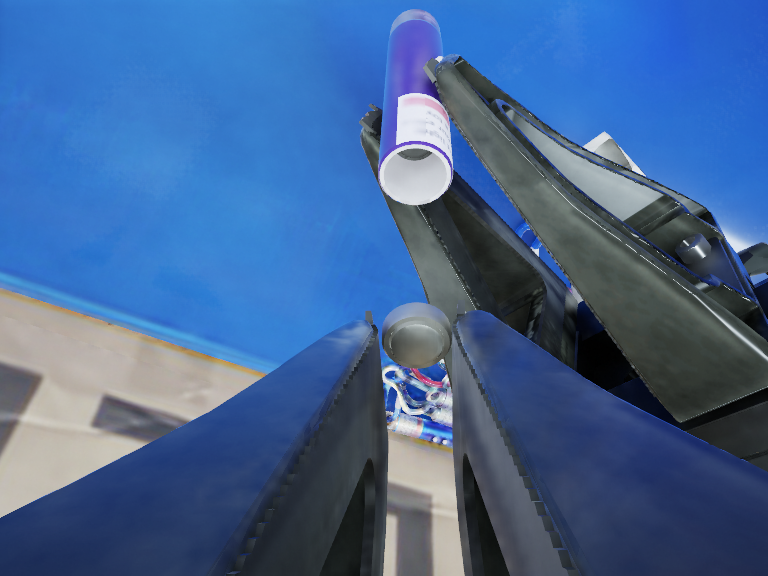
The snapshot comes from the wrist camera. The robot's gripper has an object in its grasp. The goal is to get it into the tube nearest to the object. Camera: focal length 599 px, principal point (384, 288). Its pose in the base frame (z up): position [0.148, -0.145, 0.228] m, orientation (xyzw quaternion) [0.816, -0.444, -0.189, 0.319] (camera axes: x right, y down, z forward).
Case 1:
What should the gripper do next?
Swing the object's back end 11° further from the camera, pivoting on its leading end. Then slide it straight in.
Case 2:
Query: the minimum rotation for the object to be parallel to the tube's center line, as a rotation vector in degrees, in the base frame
[6, -9, 0]
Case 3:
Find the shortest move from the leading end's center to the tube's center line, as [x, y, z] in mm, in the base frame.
[0.4, -0.1, 0.0]
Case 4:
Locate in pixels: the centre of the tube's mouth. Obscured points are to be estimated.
(415, 175)
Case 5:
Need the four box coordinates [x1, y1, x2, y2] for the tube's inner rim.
[383, 147, 446, 201]
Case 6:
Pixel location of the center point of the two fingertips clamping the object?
(416, 358)
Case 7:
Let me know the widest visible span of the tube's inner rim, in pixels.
63 px
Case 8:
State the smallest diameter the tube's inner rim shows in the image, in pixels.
54 px
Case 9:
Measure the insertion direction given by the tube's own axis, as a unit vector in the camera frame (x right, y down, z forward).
[0.02, -0.69, 0.72]
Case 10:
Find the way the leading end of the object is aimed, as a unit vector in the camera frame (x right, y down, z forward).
[0.03, -0.54, 0.84]
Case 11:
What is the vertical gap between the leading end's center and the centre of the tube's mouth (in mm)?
35.2 mm
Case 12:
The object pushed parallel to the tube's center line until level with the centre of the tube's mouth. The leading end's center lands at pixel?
(413, 177)
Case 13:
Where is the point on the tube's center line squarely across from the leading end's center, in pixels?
(418, 327)
